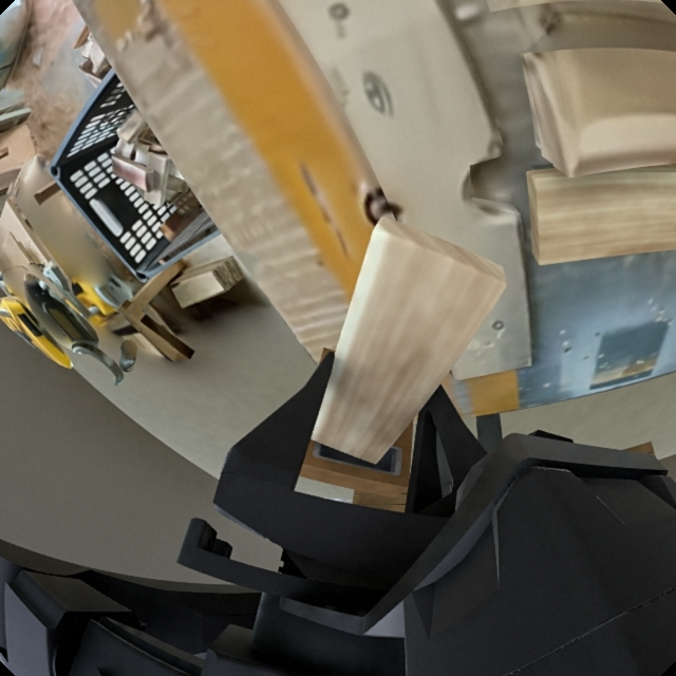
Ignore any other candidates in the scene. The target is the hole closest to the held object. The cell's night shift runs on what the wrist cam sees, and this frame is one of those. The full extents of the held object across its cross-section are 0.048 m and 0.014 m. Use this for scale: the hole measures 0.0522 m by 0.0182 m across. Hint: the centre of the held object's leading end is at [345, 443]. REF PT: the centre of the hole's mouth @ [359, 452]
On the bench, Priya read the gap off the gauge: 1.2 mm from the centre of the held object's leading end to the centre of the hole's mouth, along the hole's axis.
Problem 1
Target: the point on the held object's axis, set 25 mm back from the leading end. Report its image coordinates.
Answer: [354, 426]
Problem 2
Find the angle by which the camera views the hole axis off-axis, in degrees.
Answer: 27 degrees
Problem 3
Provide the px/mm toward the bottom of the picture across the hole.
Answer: 1.4
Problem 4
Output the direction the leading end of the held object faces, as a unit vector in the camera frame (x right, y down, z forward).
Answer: [-0.21, 0.68, 0.71]
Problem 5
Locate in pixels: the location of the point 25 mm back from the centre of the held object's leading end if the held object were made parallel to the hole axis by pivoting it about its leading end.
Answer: [354, 427]
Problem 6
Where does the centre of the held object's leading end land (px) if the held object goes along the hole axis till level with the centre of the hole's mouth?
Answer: [344, 444]
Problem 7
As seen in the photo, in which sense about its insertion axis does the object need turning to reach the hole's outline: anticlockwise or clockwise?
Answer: anticlockwise
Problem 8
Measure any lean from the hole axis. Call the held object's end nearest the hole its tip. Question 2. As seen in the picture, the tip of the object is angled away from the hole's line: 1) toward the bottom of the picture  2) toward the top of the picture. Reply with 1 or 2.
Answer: 1
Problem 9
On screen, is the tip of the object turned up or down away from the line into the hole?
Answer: down
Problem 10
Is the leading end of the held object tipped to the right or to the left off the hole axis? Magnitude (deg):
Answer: 0 degrees
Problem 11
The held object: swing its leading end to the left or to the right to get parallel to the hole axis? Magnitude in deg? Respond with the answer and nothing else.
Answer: 0 degrees
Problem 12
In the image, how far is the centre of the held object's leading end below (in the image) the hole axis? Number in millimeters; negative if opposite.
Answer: -5.3
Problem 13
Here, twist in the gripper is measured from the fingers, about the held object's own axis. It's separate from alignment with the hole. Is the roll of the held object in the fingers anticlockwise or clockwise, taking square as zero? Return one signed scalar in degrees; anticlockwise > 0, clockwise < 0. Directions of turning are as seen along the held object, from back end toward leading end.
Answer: -9
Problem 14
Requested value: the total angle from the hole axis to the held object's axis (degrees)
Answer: 2 degrees
